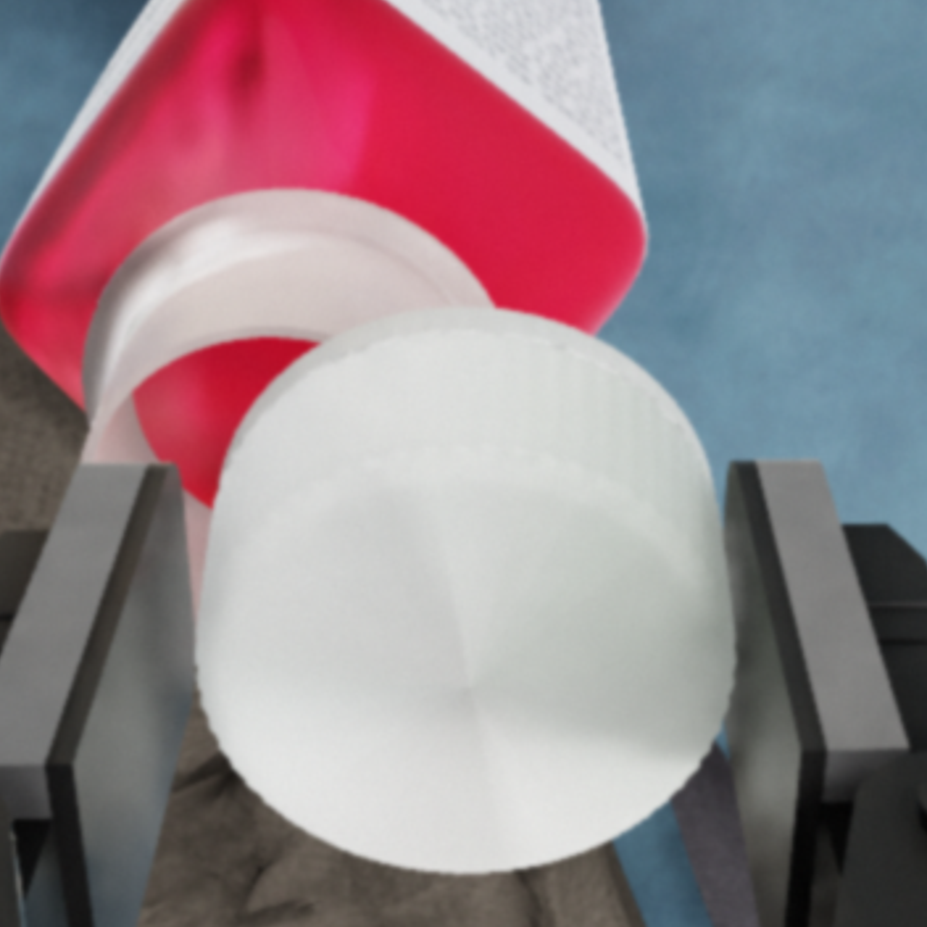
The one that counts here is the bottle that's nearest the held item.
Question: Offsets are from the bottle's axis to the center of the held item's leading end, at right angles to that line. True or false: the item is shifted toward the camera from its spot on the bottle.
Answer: True

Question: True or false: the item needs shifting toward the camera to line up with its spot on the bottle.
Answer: False

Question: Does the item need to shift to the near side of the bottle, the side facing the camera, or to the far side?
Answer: far

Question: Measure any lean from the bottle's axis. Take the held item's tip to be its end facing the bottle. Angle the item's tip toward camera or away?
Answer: away

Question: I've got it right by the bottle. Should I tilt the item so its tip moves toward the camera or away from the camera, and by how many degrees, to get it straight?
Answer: Tip away from the camera, 4°

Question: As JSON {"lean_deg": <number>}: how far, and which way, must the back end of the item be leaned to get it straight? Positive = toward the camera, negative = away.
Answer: {"lean_deg": 4}

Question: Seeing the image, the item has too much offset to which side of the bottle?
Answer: The right

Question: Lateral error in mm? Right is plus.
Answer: 16 mm

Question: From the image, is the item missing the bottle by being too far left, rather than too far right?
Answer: No
